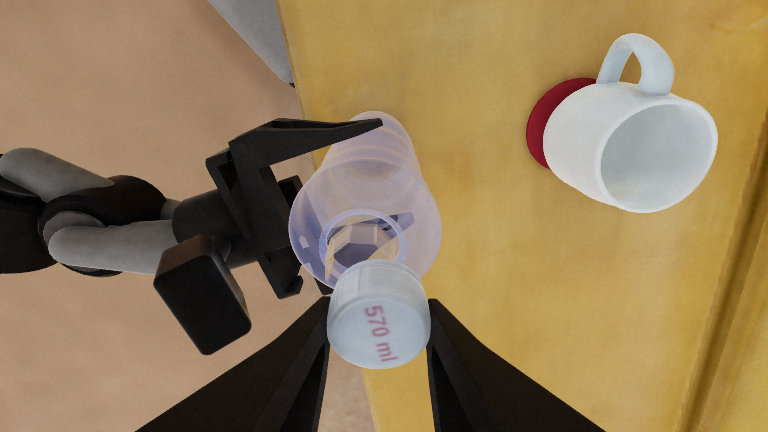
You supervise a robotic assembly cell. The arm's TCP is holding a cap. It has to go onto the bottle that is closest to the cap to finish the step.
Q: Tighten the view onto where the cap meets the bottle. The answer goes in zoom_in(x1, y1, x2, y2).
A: zoom_in(310, 180, 500, 370)
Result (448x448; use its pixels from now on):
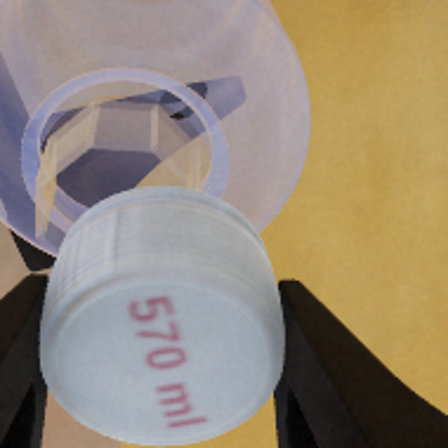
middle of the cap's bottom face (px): x=162, y=272
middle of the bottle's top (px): x=117, y=215
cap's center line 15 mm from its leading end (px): x=162, y=345
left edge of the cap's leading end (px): x=56, y=267
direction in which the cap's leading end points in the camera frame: [-0.01, -0.45, 0.90]
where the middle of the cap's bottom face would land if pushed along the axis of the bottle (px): x=163, y=242
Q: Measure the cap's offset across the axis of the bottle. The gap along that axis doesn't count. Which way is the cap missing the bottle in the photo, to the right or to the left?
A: It's missing it to the right.
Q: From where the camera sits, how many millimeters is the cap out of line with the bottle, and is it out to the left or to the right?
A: 7.5 mm, to the right
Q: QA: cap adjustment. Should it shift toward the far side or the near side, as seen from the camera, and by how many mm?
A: Near side, 4.6 mm
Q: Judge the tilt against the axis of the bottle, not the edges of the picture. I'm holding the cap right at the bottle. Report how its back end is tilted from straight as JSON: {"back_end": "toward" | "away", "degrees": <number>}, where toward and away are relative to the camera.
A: {"back_end": "away", "degrees": 3.7}
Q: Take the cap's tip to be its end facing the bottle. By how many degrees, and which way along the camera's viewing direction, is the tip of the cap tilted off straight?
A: 3.7° toward the camera
